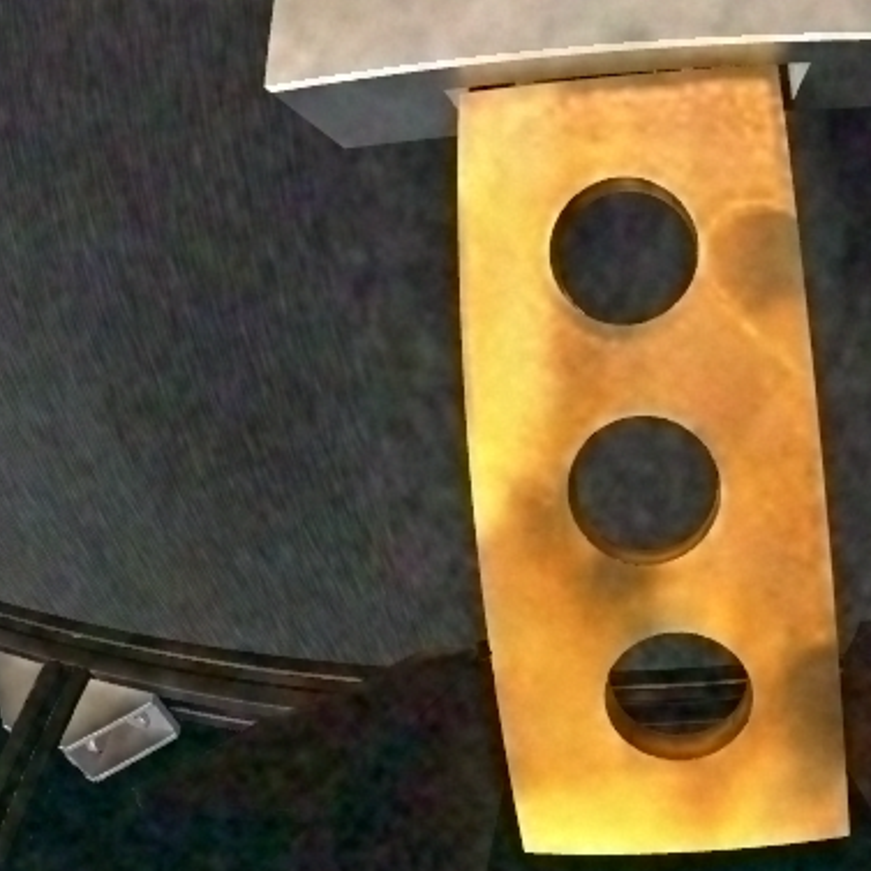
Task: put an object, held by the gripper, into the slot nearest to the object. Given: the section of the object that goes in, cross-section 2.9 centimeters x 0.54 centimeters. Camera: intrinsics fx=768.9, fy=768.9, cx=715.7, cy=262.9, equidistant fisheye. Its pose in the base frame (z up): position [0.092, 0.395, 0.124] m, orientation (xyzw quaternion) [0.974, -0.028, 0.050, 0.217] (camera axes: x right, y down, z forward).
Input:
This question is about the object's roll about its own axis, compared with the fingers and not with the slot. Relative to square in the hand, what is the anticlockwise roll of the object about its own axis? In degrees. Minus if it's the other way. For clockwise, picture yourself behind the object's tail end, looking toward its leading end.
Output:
1
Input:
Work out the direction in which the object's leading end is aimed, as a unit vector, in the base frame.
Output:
[0.00, 0.84, -0.55]
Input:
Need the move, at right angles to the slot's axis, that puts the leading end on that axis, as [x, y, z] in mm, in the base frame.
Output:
[0.7, -1.6, -2.5]
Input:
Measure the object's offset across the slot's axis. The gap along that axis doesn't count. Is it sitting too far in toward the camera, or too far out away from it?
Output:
Too far in toward the camera
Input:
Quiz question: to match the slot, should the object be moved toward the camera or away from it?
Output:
Away from it
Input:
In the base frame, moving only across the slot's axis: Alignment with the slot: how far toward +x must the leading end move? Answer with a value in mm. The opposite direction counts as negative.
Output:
0.7
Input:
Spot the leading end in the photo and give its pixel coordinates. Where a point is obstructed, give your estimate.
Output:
(618, 84)
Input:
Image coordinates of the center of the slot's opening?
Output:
(627, 92)
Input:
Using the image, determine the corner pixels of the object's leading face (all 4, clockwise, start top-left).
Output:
(458, 88), (778, 63), (771, 85), (473, 108)
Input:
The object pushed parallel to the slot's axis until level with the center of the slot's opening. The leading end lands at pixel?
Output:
(618, 81)
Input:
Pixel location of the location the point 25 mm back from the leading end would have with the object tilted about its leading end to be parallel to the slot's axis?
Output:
(637, 364)
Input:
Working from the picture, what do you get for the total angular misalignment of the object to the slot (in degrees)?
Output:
0 deg
